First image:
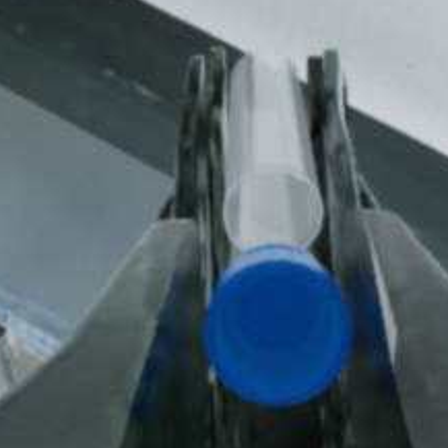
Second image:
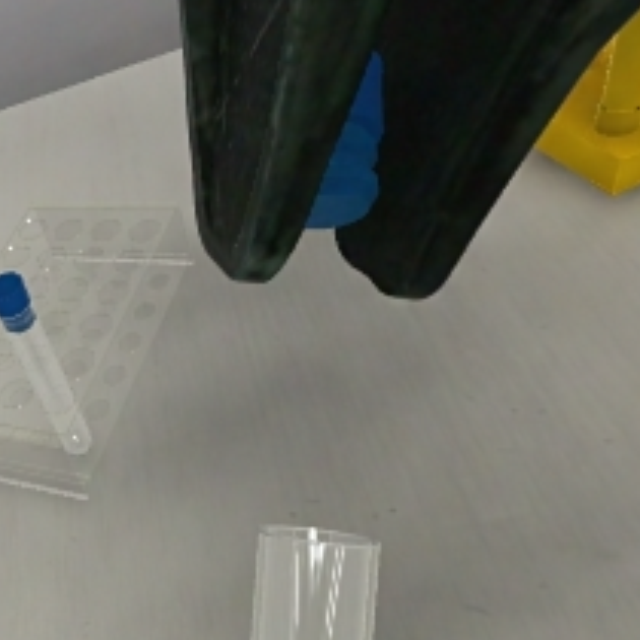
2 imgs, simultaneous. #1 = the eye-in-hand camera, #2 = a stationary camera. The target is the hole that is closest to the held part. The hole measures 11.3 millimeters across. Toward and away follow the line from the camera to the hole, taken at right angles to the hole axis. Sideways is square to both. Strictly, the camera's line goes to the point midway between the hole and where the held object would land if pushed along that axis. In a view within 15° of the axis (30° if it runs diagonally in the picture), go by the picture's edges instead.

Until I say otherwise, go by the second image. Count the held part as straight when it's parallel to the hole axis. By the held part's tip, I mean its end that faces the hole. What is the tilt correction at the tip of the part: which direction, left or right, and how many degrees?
Left, 5°
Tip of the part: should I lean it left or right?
Left.
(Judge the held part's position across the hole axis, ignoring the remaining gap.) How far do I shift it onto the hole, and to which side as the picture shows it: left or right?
2 mm to the right
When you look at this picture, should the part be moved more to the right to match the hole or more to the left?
right
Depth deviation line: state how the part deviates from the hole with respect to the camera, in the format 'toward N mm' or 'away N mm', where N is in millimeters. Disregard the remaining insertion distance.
away 2 mm
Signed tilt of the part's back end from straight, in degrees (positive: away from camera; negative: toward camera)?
+8°
